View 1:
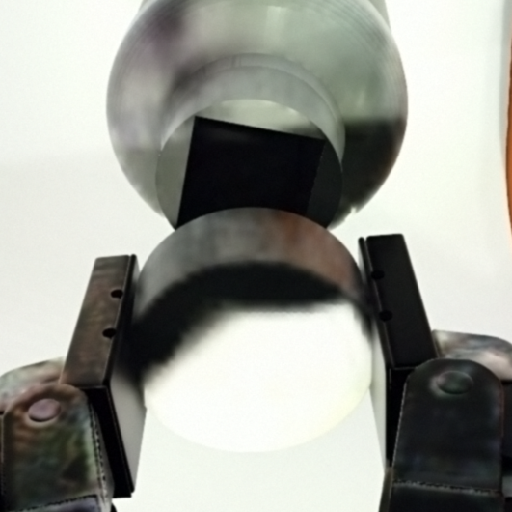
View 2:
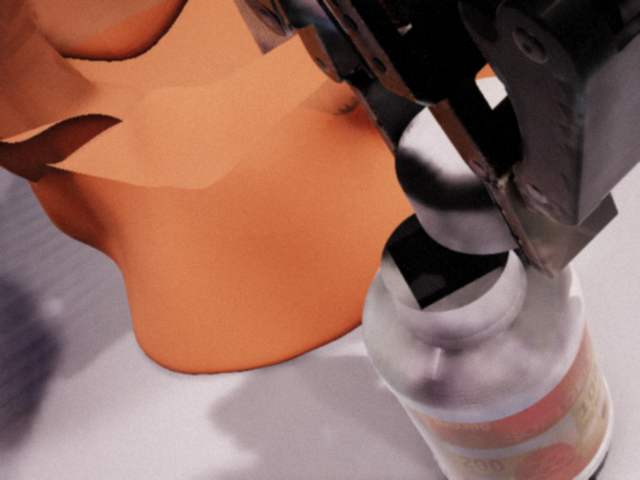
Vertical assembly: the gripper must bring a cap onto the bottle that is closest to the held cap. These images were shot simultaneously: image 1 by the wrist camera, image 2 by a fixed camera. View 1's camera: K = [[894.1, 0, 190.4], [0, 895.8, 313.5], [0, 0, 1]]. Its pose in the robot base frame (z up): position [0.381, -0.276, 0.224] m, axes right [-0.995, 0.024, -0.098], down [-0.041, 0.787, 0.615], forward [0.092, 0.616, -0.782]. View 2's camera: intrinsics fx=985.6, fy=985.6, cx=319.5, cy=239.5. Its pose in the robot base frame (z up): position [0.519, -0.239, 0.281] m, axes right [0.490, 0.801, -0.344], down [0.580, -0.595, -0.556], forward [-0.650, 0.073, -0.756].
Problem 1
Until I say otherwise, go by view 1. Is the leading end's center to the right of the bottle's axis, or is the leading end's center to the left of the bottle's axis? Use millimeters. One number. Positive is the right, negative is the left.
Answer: 1.9
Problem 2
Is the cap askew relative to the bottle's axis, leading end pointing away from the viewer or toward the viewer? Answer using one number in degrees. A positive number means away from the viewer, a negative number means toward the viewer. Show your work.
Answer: Leading end at [249, 307]
10 mm back along its center line: [250, 344]
If it were straight, that would be at [246, 345]
The difference has a component of 1.1 px toward the viewer
At about 4.75 px/mm, that's 1.1 / 4.75 = 0.2 mm
Its rear end leans asin(0.2 / 10) = 1° that way, so its leading end points away from the viewer
Answer: 1
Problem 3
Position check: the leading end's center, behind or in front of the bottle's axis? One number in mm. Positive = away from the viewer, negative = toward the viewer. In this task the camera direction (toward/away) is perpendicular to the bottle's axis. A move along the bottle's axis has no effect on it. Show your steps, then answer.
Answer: View 1: leading end at [249, 307], bottle at [248, 186]
View 2: leading end at [497, 184], bottle at [443, 254]
Let g be the gap along the axis, d the offset away from view 1's camera, and s the offset to the right in view 1
s ≈ 1.9 mm
In view 1 it looks 20.2 mm out along the axis: 0.5 g + 0.87 d - 0.01 s = 20.2
In view 2 it looks 17.7 mm across the axis (right is positive): 0.98 d - 0.22 s = 17.7
Solving: g = 8.3 mm, d = 18.5 mm
Answer: 18.5
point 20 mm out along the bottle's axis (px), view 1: [241, 255]
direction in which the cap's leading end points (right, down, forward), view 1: [0.03, -0.60, 0.80]
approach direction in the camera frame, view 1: [0.10, -0.62, 0.78]
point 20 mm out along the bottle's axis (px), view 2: [420, 204]
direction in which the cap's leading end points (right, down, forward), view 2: [0.39, 0.58, 0.71]
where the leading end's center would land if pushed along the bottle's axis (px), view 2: [504, 205]
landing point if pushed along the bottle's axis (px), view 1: [251, 279]
